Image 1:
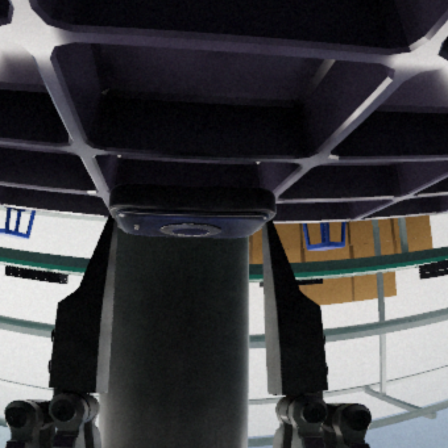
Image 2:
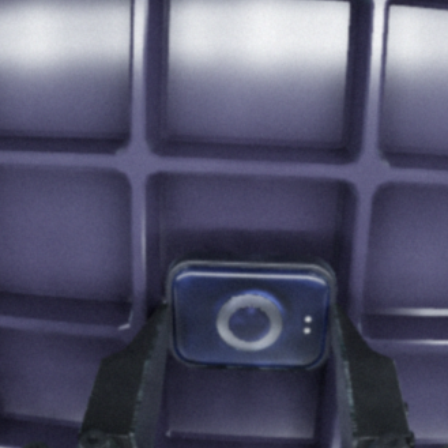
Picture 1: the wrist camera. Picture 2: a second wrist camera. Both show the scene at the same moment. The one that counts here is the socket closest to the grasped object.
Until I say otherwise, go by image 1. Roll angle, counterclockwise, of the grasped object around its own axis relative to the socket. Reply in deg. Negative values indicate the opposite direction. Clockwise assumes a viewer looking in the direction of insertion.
1
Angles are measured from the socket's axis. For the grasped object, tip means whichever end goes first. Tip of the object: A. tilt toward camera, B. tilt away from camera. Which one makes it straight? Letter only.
A
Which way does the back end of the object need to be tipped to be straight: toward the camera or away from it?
The back end needs to be tipped away from the camera.
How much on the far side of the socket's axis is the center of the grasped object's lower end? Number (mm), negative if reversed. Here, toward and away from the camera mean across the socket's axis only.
-12
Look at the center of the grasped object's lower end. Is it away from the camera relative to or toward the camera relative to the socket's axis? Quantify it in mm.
toward, 12 mm
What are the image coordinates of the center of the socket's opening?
[193, 183]
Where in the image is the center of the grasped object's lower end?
[191, 201]
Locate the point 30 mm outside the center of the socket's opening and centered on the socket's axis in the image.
[191, 264]
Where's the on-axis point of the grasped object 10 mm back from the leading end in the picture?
[190, 229]
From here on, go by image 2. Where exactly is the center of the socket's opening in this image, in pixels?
[247, 260]
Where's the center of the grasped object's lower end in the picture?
[250, 307]
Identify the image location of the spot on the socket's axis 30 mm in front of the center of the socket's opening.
[244, 299]
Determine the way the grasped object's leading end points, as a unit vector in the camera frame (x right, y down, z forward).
[0.03, -0.32, 0.95]
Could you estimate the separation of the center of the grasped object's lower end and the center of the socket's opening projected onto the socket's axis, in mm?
9 mm
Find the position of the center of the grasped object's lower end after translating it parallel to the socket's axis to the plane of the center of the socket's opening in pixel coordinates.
[251, 295]
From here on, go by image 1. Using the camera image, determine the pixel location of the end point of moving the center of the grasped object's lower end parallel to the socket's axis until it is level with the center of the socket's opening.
[191, 174]
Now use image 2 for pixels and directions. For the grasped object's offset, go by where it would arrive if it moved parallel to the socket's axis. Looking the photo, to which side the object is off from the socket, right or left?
Right
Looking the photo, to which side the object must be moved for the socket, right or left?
Left
